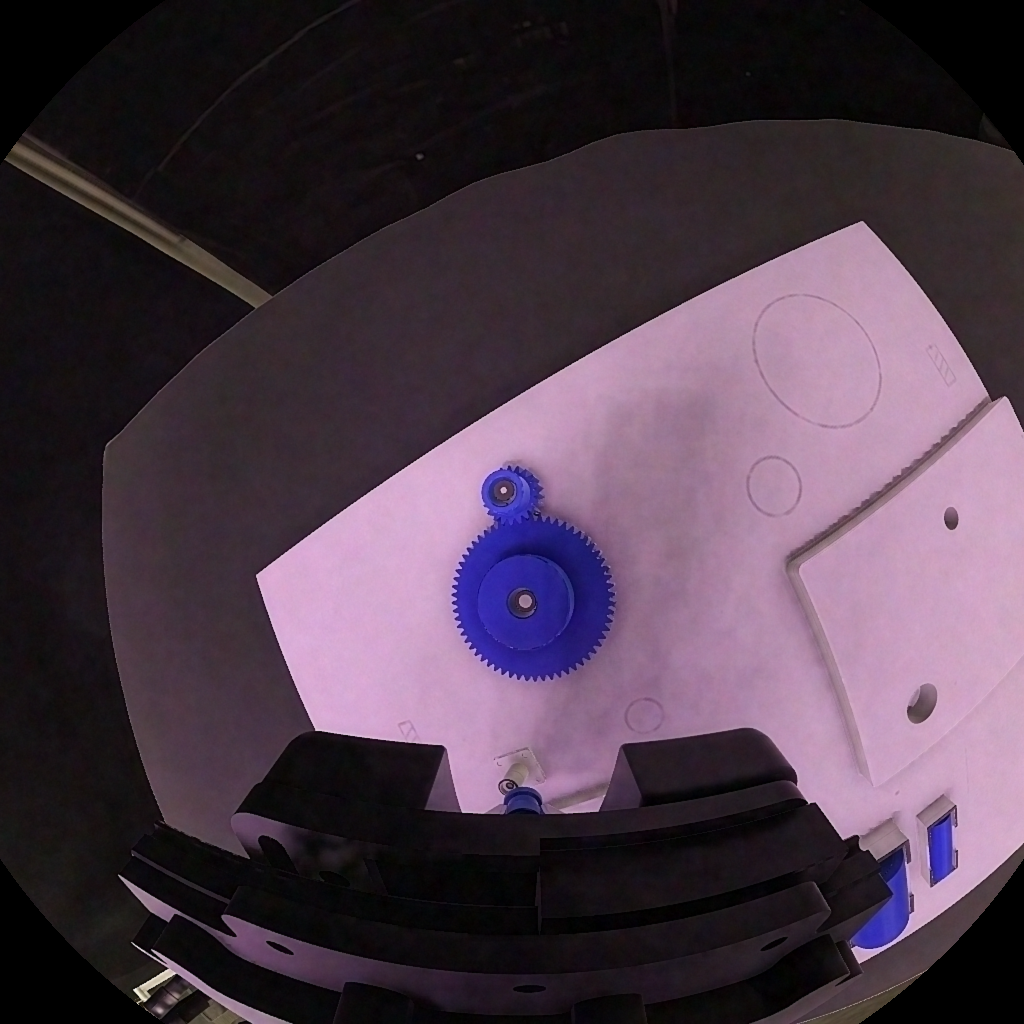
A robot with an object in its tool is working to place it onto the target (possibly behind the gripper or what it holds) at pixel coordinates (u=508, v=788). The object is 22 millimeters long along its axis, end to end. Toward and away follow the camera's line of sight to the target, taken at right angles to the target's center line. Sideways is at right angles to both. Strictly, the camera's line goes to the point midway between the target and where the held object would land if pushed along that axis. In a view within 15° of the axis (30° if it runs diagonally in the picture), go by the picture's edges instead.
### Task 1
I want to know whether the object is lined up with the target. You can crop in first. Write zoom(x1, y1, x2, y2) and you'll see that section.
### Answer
zoom(480, 760, 580, 860)
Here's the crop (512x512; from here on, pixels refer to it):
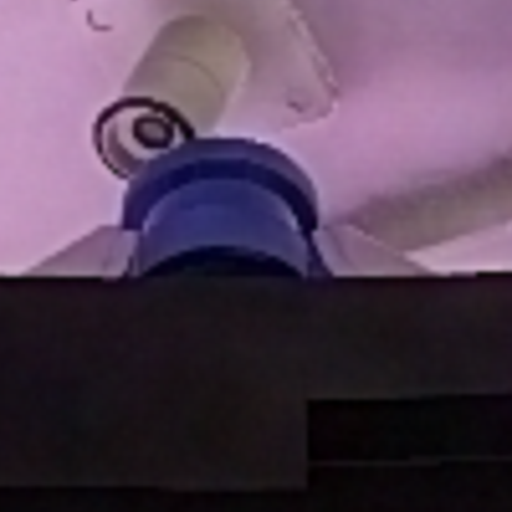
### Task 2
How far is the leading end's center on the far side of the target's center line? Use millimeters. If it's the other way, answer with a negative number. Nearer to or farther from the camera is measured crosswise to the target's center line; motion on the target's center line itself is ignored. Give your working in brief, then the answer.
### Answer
Leading end at (220, 211), target at (143, 145)
Gap along the axis ≈ 3.0 mm
Pushed straight on, it lands at (231, 192)
Its miss has a component of 1.8 px away from the camera
Scale that way ≈ 10.25 px/mm
Offset = 1.8 / 10.25 = 0.2 mm
Answer: 0.2
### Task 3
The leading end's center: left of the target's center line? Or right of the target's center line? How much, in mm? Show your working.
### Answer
Leading end at (220, 211), target at (143, 145)
Gap along the axis ≈ 3.0 mm
Pushed straight on, it lands at (231, 192)
Its miss has a component of 99.0 px right
Scale that way ≈ 13.07 px/mm
Offset = 99.0 / 13.07 = 7.6 mm
Answer: right, 7.6 mm
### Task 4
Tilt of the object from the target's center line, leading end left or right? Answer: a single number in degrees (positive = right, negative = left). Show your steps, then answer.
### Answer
Leading end at (220, 211)
10 mm back along its center line: (220, 284)
If it were straight, that would be at (182, 280)
The difference has a component of 34.7 px right
At about 14.01 px/mm, that's 34.7 / 14.01 = 2.5 mm
Its back end leans asin(2.5 / 10) = 14° that way, so its leading end points left
Answer: -14
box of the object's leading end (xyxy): [120, 133, 320, 286]
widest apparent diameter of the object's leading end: 200 px
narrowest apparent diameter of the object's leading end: 153 px
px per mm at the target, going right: 13.1
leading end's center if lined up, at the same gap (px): (131, 164)
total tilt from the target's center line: 16°
